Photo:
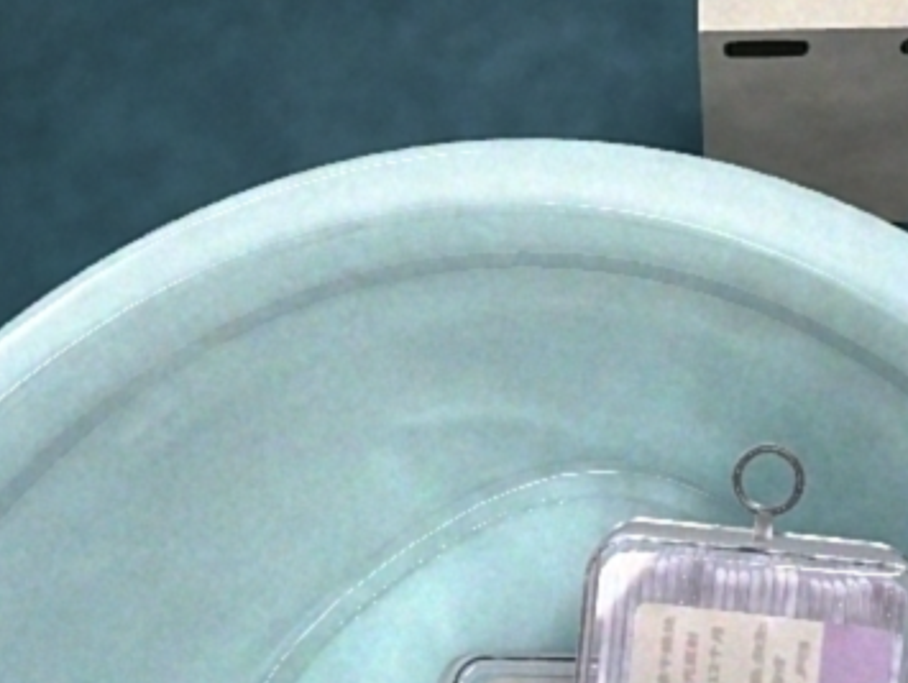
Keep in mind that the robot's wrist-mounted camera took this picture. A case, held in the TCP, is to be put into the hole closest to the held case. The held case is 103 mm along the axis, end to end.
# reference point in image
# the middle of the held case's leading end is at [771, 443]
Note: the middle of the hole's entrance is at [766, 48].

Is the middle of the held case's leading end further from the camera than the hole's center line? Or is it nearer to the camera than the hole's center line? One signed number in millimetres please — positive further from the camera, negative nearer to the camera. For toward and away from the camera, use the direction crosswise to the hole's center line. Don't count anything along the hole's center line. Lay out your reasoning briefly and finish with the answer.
Leading end at [771, 443], hole at [766, 48]
Gap along the axis ≈ 77.2 mm
Pushed straight in, it lands at [766, 51]
Its miss has a component of 2.4 px further from the camera
Scale that way ≈ 3.65 px/mm
Offset = 2.4 / 3.65 = 0.7 mm
=> +0.7
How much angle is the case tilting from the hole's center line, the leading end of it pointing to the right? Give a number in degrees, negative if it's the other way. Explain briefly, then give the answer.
Leading end at [771, 443]
30 mm back along its center line: [754, 617]
If it were straight, that would be at [774, 624]
The difference has a component of 20.6 px to the left
At about 6.03 px/mm, that's 20.6 / 6.03 = 3.4 mm
Its tail end leans asin(3.4 / 30) = 7° that way, so its leading end points to the right
=> +7
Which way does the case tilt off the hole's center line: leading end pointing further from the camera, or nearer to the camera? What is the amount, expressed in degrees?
Nearer, 14°
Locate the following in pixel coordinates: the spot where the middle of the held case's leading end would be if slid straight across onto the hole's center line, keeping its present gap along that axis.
[771, 442]
